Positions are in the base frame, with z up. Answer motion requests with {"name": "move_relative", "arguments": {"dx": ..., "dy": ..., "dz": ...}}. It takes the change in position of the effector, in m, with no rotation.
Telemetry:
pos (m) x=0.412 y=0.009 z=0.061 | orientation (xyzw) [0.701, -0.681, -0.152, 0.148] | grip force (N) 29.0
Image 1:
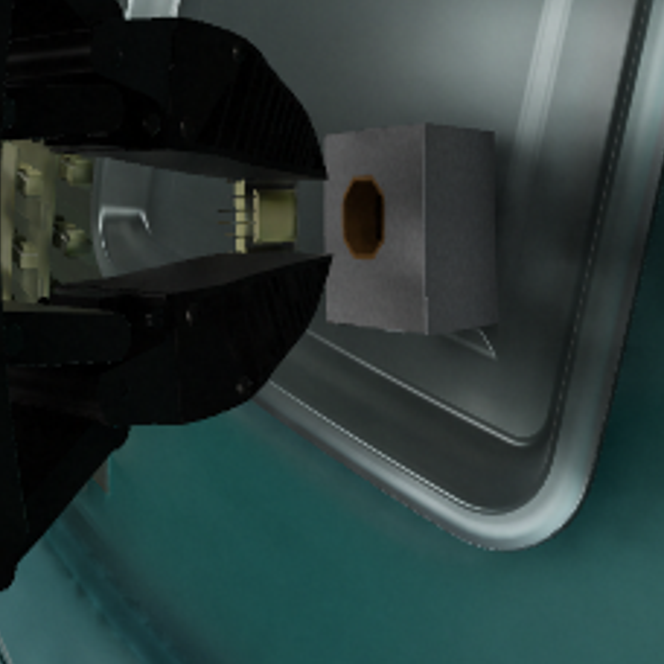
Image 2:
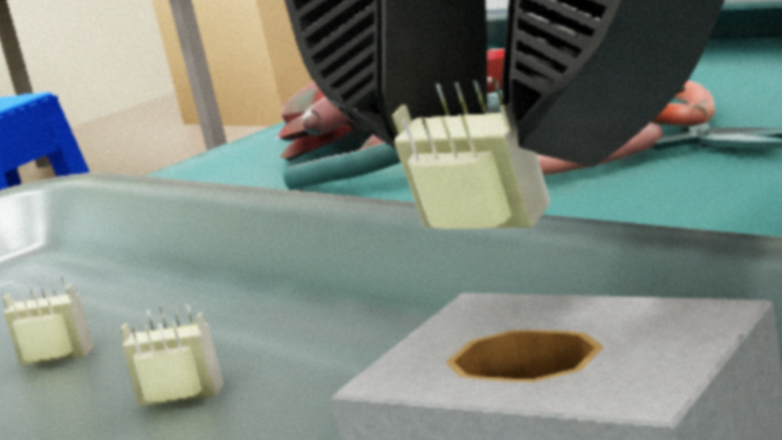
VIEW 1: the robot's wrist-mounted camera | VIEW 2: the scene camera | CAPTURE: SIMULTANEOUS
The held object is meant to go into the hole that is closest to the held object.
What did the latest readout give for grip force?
29.0 N
